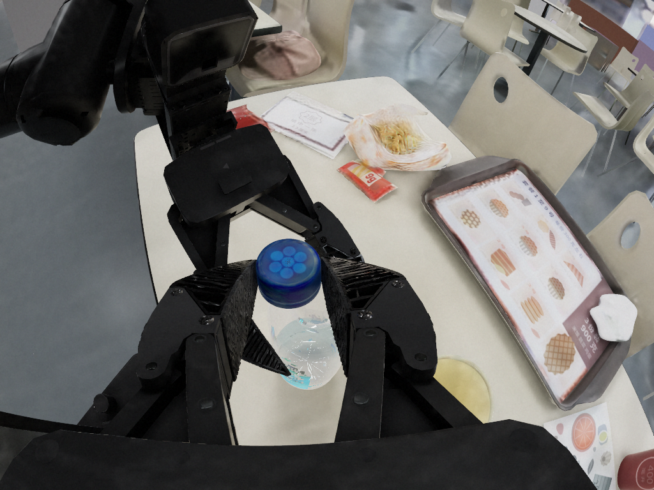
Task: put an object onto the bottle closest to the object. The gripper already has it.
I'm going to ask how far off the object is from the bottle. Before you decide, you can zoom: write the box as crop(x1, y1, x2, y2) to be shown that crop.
crop(190, 170, 350, 330)
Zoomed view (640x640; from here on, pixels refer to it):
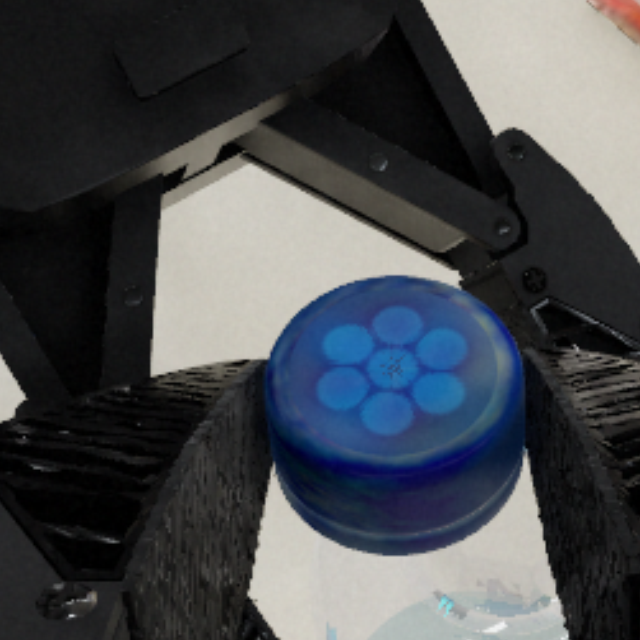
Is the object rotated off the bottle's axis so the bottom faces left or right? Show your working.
Bottom at (398, 448)
10 mm back along its center line: (395, 401)
If it were straight, that would be at (397, 412)
The difference has a component of 2.8 px left
At about 8.47 px/mm, that's 2.8 / 8.47 = 0.3 mm
Its top leans asin(0.3 / 10) = 2° that way, so its bottom points right
Answer: Right
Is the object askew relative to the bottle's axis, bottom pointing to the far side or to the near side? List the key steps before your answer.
If it were straight, the object would be seen about 25° from end-on
It's seen about 34° from end-on
Its top leans 34 - 25 = 9° to the far side, so its bottom points to the near side
Answer: Near side
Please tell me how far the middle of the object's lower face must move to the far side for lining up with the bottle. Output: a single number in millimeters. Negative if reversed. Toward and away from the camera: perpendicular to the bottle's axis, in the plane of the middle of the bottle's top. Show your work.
Bottom at (398, 448), bottle at (510, 485)
Gap along the axis ≈ 10.9 mm
Pushed straight on, it lands at (400, 483)
Its miss has a component of 3.9 px to the near side
Scale that way ≈ 6.93 px/mm
Offset = 3.9 / 6.93 = 0.6 mm
Answer: 0.6
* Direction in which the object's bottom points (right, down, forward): [-0.05, 0.65, 0.76]
